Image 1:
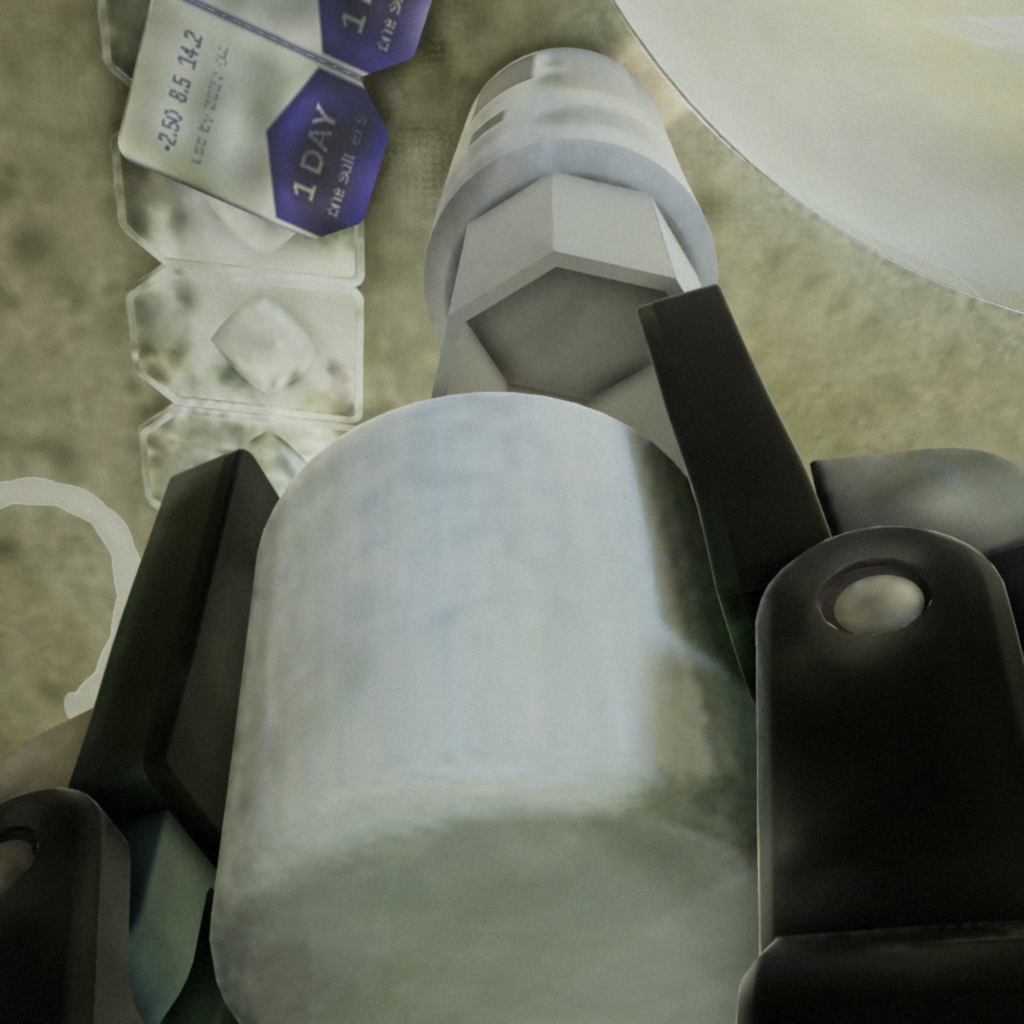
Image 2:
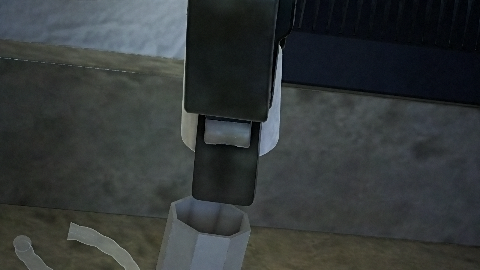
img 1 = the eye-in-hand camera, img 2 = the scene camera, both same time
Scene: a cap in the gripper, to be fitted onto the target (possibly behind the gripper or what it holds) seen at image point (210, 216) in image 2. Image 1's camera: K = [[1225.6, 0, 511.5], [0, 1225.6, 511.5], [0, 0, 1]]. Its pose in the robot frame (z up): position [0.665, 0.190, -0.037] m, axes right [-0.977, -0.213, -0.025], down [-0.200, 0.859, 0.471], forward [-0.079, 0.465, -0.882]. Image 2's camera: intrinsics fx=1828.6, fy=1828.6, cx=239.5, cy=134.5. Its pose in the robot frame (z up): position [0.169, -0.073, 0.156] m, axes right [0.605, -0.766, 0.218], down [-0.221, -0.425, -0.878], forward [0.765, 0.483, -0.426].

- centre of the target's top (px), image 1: (577, 402)
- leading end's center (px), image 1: (486, 566)
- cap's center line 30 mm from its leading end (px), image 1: (504, 886)
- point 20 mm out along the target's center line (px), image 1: (582, 496)
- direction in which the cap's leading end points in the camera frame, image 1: [-0.05, -0.60, 0.80]
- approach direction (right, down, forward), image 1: [0.02, -0.47, 0.88]
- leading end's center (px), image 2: (229, 140)
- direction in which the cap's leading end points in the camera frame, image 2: [-0.05, 0.90, 0.44]
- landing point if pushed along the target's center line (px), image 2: (213, 205)
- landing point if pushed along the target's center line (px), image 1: (498, 427)
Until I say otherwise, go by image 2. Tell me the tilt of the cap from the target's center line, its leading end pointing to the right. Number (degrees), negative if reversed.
10
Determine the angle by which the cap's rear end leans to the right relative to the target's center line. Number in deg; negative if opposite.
-10
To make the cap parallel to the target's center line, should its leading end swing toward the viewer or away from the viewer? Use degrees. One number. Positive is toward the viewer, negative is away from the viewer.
1
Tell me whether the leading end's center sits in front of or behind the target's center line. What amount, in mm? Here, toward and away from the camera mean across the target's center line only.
behind, 8.2 mm
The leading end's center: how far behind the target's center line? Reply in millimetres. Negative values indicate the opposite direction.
8.2
